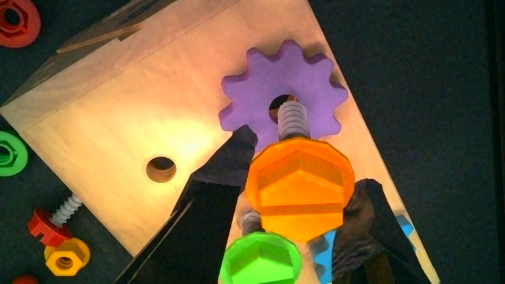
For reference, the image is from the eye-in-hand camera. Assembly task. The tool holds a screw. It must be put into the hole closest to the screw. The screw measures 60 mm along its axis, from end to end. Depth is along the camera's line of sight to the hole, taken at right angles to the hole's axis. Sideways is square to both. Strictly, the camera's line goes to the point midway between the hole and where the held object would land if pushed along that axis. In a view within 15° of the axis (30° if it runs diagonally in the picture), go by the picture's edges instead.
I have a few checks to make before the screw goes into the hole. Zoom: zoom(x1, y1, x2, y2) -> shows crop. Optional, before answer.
zoom(250, 70, 370, 190)
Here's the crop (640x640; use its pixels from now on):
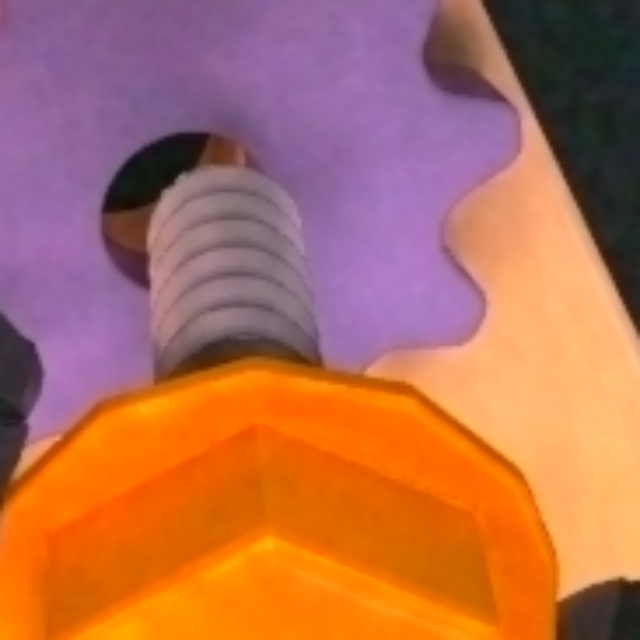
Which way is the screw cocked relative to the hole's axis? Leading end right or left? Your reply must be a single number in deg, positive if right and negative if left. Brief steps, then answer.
Leading end at (224, 225)
30 mm back along its center line: (247, 448)
If it were straight, that would be at (334, 401)
The difference has a component of 99.4 px left
At about 15.61 px/mm, that's 99.4 / 15.61 = 6.4 mm
Its rear end leans asin(6.4 / 30) = 12° that way, so its leading end points right
=> 12
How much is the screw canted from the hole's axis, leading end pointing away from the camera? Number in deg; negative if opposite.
0
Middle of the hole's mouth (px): (187, 215)
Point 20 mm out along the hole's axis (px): (250, 322)
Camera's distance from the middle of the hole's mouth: 18.5 cm
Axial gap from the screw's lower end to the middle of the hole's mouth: 4.4 mm
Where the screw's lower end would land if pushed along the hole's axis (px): (211, 203)
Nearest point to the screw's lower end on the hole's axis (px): (200, 236)
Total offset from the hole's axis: 2.0 mm
